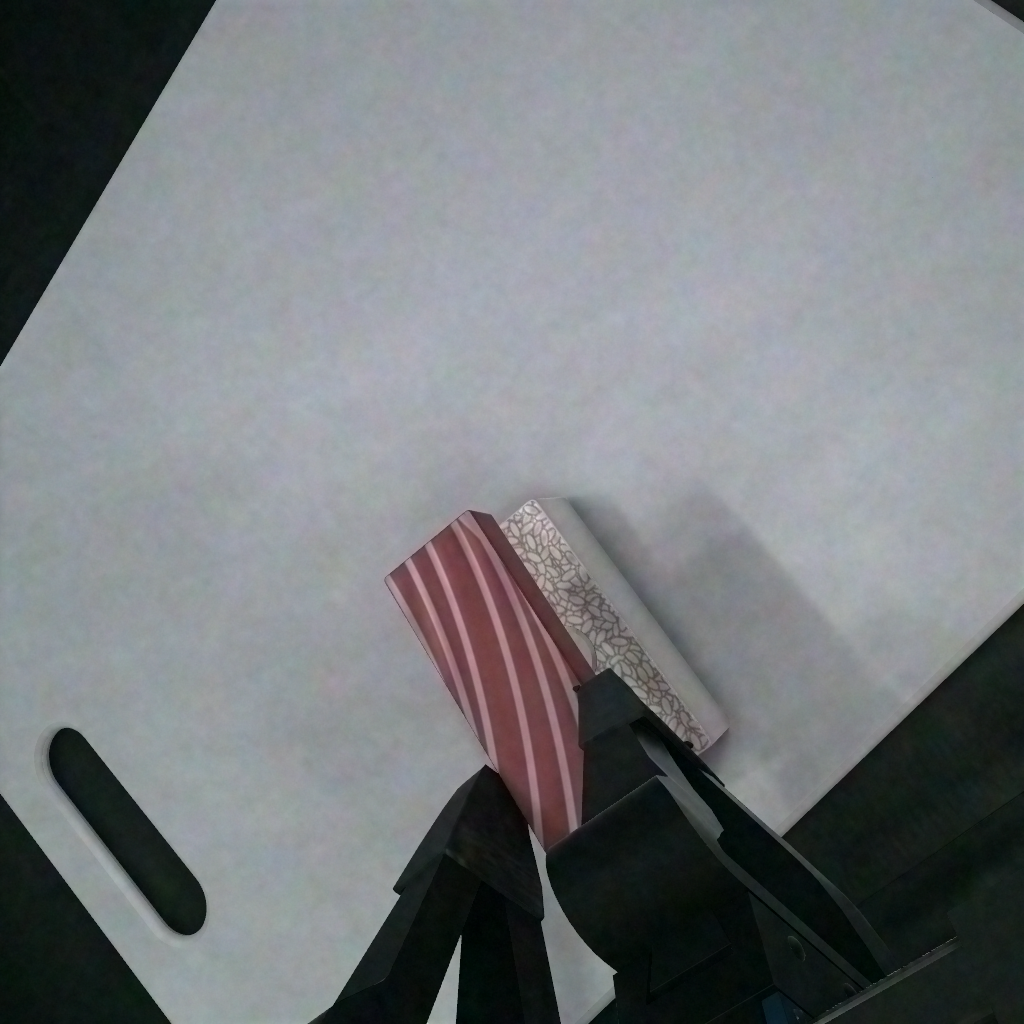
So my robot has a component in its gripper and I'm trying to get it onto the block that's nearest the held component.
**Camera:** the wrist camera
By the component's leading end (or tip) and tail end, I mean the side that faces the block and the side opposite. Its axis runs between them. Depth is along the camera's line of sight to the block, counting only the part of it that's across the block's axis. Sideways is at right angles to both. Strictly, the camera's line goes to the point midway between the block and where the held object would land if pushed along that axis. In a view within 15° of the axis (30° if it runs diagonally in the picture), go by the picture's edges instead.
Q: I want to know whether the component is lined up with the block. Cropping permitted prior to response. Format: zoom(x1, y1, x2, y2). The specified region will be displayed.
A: zoom(260, 380, 790, 910)
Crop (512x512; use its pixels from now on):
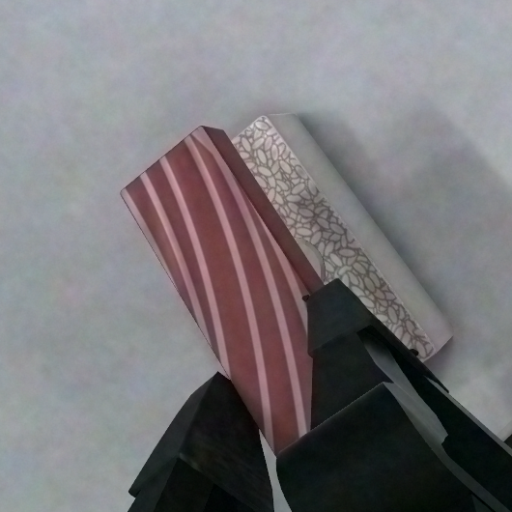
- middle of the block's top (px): [292, 270]
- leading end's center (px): [273, 306]
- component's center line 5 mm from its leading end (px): [262, 307]
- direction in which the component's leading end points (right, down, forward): [0.45, 0.10, 0.89]
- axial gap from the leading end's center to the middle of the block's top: 39.1 mm
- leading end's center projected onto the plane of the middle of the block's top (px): [333, 274]
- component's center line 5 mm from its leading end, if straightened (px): [263, 311]
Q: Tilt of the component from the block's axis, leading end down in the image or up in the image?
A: down
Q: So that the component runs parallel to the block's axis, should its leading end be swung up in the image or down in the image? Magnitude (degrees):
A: up, 9°
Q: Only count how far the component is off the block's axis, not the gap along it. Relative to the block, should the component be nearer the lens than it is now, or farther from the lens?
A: Farther
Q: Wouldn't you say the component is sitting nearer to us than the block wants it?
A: Yes
